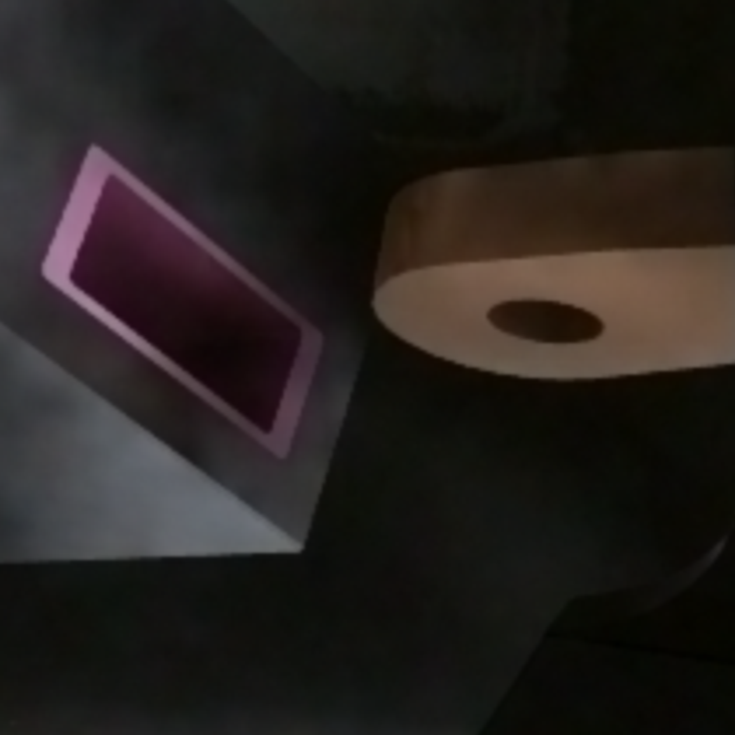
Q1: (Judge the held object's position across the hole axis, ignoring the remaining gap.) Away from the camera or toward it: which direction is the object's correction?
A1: Toward the camera.

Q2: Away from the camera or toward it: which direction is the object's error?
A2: Away from the camera.

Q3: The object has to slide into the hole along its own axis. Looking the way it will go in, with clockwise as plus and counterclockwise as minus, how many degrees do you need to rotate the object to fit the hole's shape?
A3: +8°

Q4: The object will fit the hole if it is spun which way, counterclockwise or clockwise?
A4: clockwise

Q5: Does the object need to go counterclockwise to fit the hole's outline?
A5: No

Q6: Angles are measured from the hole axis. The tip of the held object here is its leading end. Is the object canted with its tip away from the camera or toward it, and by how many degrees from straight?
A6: Tip toward the camera, 4°

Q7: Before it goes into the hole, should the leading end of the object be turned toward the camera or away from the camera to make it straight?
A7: away
